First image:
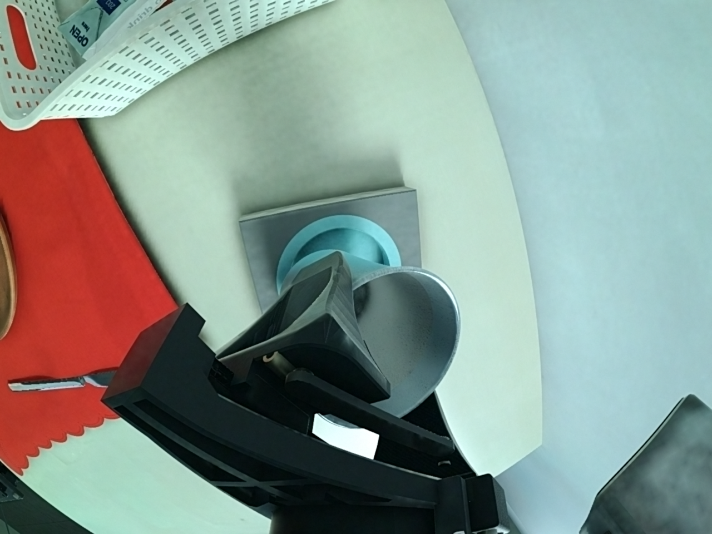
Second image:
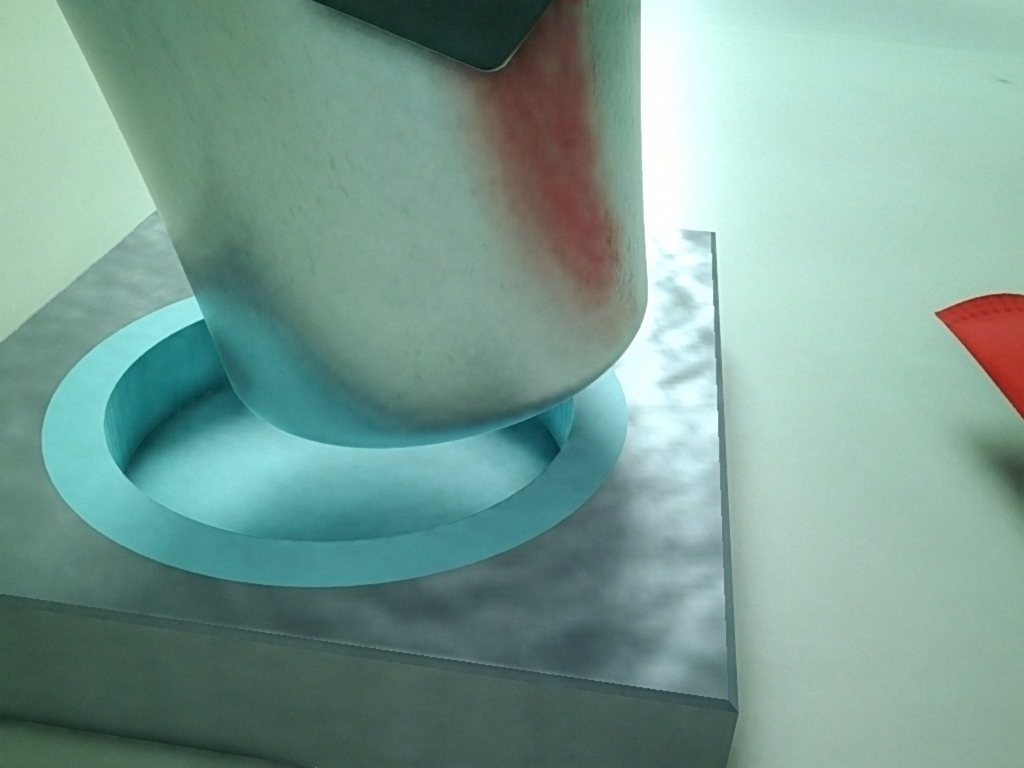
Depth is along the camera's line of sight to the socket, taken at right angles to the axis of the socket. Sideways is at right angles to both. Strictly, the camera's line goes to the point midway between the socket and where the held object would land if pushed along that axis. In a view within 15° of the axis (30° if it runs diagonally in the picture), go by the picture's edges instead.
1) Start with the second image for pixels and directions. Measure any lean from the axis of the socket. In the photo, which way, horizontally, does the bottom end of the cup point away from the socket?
Right
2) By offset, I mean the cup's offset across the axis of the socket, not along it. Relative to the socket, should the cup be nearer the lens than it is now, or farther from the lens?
Nearer
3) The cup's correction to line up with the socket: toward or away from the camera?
Toward
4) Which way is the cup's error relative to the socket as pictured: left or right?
Right
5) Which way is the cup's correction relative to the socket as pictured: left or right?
Left
